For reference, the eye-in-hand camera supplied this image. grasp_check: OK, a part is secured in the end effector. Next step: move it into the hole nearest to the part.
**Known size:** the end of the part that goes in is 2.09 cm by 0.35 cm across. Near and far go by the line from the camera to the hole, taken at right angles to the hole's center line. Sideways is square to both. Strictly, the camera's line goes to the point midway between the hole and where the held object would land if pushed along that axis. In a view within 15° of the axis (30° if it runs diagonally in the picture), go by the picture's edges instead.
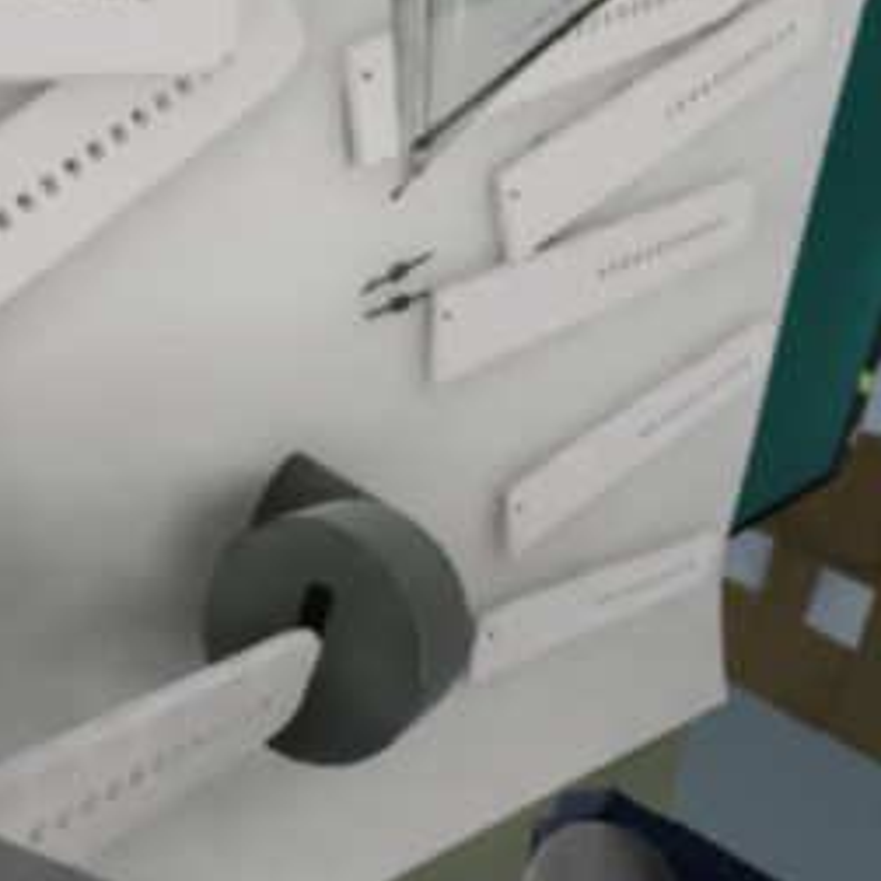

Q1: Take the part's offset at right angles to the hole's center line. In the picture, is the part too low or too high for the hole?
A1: It's too low in the picture.
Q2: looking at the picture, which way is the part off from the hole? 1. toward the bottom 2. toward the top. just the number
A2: 1
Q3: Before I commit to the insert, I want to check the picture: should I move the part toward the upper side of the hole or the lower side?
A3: Move it toward the upper side in the picture.
